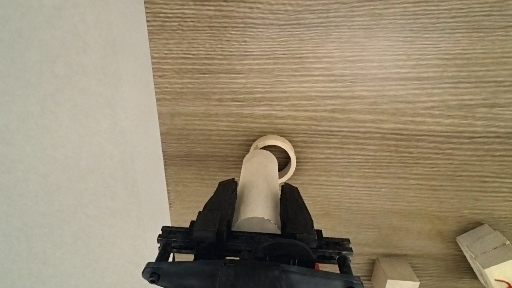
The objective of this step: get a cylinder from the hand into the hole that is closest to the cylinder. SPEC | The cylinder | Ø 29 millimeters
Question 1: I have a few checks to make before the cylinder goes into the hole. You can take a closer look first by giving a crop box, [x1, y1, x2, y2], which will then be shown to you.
[180, 110, 330, 260]
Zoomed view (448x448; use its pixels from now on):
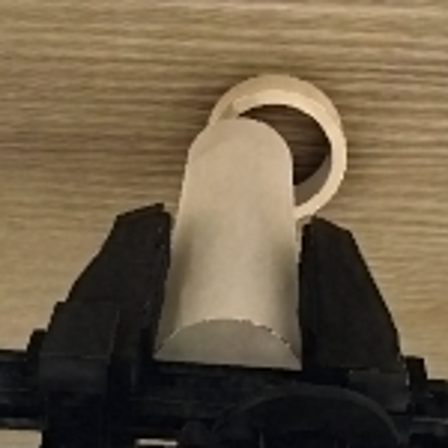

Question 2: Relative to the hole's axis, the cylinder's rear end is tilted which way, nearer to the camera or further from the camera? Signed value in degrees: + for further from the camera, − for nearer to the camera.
3

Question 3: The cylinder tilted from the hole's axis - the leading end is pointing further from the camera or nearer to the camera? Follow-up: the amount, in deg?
nearer, 3°

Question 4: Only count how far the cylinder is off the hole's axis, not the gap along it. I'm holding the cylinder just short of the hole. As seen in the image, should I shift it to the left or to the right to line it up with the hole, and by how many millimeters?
To the right, 10 mm

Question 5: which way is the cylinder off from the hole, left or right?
left

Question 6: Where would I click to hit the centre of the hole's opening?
(274, 158)

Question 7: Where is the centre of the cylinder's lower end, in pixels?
(239, 164)

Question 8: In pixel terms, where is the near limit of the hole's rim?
(277, 103)

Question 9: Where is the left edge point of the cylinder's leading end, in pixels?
(187, 162)

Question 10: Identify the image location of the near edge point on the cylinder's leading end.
(241, 117)

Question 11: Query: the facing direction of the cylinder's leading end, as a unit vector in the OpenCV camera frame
[0.04, -0.38, 0.92]

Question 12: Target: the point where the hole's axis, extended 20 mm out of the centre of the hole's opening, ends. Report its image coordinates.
(274, 188)

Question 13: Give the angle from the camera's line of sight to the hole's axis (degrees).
23°

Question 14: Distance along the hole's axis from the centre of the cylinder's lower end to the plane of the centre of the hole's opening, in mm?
5 mm

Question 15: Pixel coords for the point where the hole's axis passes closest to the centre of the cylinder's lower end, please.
(274, 166)

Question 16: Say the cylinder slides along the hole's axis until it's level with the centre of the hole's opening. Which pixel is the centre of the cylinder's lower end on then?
(240, 157)

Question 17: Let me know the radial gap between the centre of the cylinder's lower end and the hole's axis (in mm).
10 mm
